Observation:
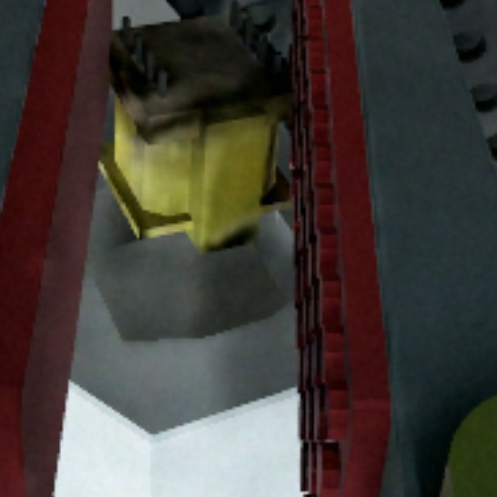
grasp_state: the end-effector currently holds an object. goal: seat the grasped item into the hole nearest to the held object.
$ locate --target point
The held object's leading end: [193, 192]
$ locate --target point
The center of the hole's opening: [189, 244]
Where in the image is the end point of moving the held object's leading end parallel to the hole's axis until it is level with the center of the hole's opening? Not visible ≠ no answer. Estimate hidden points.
[190, 285]

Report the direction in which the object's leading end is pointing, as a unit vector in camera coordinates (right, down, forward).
[-0.06, 0.89, 0.45]

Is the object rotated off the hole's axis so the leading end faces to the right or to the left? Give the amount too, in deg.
1° left

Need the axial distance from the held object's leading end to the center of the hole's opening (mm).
12.3

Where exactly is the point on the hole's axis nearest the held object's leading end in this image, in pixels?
[192, 152]

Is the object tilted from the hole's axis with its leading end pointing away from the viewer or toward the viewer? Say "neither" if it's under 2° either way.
Toward

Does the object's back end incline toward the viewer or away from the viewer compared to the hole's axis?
Away

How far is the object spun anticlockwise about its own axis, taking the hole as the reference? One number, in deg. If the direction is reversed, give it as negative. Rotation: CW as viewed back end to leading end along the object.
-2

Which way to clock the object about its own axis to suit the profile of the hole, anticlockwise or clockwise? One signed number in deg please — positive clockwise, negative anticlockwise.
-2

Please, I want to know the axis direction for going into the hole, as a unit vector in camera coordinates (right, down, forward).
[-0.05, 0.82, 0.57]

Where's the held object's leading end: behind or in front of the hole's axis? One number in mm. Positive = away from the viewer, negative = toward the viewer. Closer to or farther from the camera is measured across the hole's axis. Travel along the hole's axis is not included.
-5.4

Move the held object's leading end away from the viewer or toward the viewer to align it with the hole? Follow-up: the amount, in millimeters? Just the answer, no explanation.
5.4 mm away
